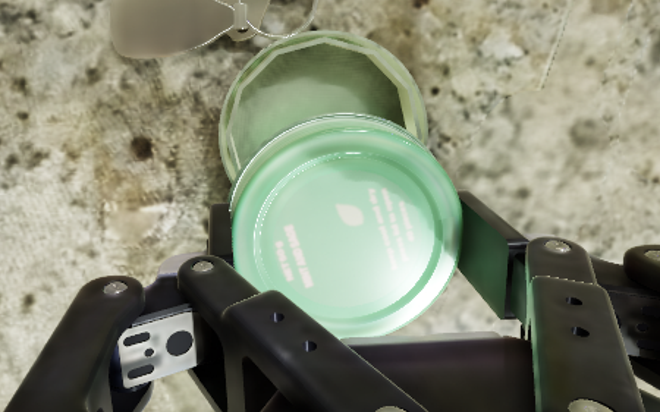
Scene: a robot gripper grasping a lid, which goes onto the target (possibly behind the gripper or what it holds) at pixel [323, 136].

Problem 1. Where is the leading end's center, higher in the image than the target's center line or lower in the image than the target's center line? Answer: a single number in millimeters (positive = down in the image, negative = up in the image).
27.1
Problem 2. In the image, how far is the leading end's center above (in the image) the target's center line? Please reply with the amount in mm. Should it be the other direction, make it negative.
-27.1
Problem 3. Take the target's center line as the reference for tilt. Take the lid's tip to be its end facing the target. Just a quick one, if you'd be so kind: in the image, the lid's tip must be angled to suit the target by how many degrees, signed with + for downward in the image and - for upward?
+5°
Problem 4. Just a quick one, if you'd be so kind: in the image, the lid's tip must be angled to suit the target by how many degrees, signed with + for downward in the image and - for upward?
+5°
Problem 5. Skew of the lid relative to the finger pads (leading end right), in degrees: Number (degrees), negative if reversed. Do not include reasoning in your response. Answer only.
0
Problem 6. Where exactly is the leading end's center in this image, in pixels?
(337, 221)
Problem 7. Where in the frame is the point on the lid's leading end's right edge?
(449, 220)
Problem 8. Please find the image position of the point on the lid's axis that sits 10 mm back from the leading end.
(344, 235)
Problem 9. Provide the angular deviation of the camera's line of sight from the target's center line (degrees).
14 deg
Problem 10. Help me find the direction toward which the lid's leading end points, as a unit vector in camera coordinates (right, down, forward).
[-0.01, -0.23, 0.97]
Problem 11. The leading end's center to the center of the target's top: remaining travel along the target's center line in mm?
Hard to tell when looking along the axis: roughly 0 to 12 mm. A look from the side would help.
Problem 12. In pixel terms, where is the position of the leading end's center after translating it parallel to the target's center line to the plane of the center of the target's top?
(335, 217)
